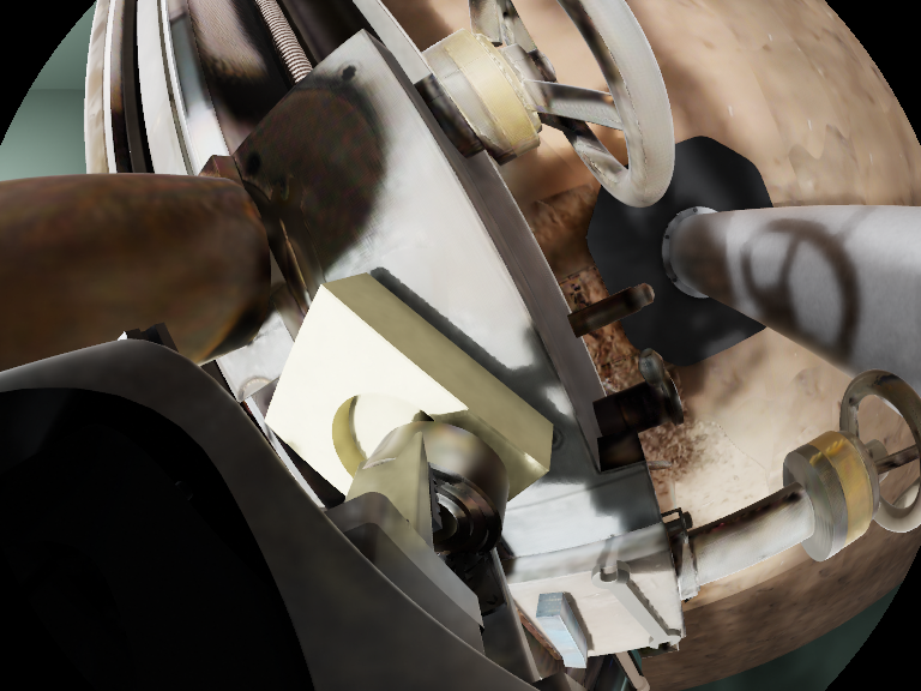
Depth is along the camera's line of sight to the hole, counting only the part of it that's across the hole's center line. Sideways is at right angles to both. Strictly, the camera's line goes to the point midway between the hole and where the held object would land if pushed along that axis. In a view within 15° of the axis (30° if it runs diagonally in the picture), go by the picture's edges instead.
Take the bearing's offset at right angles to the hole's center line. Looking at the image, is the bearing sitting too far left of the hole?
No
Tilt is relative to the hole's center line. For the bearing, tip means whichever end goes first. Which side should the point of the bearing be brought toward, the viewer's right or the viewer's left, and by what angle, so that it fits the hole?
The viewer's right, 3°
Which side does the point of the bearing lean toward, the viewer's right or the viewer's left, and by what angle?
The viewer's left, 3°
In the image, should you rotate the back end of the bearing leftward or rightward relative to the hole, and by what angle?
Leftward, 3°
